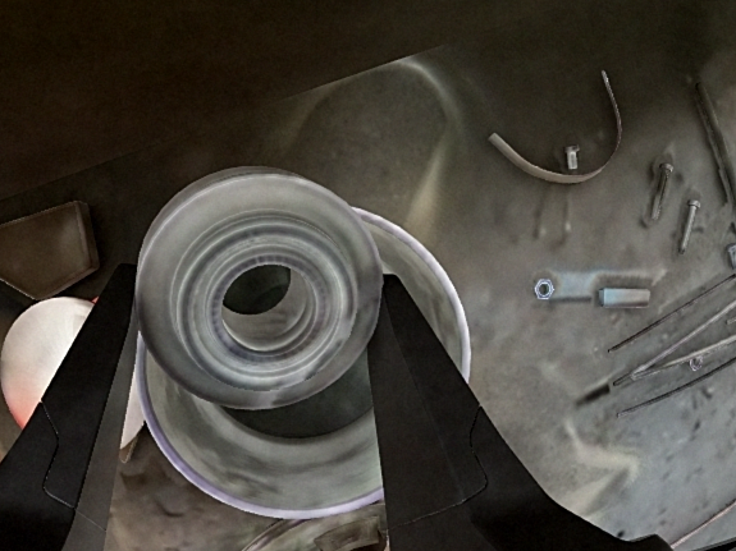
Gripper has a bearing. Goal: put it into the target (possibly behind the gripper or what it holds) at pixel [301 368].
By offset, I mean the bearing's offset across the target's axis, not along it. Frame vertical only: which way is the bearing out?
Toward the top
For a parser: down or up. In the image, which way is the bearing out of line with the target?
up
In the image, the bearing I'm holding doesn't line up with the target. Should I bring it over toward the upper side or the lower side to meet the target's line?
lower
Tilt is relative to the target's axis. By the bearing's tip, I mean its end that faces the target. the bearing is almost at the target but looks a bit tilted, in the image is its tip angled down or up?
its tip is angled up.
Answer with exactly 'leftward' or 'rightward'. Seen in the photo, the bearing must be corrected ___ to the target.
rightward
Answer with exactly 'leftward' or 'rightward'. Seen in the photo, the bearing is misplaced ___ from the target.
leftward
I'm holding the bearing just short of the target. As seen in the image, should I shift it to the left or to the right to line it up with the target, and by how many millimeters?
To the right, 10.8 mm
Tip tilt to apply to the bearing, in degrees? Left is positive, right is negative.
-13°
